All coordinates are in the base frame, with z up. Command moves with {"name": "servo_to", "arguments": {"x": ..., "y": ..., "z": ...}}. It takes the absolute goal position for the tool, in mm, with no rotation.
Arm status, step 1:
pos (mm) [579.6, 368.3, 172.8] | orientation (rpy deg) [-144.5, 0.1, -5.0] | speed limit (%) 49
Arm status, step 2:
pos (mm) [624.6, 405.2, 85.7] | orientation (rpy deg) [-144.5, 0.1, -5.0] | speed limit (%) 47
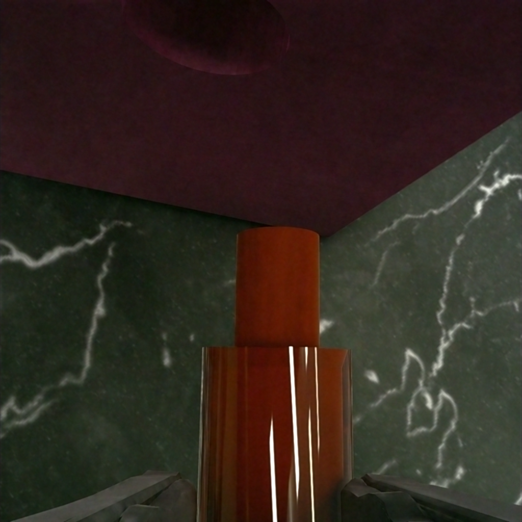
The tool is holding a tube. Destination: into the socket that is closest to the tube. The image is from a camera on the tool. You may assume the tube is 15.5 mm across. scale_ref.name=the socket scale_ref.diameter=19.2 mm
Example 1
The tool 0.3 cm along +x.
{"name": "servo_to", "arguments": {"x": 627.6, "y": 405.2, "z": 85.7}}
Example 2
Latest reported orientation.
[-144.5, 0.1, -5.0]
